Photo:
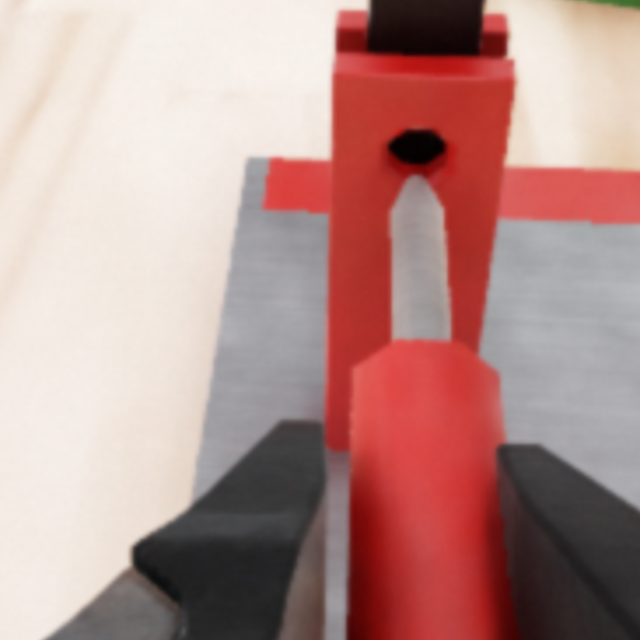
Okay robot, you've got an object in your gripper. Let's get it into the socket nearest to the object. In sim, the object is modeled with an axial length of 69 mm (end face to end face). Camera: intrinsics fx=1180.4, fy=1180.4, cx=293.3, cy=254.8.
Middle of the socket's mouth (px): (417, 158)
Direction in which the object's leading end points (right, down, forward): [0.05, -0.66, 0.75]
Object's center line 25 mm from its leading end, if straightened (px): (419, 328)
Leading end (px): (415, 182)
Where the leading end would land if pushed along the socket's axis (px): (415, 141)
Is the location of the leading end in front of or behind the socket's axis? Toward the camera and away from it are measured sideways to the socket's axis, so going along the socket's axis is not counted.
In front
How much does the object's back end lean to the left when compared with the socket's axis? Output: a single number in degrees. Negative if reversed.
-1
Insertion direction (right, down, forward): [0.06, -0.65, 0.76]
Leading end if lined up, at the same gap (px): (418, 199)
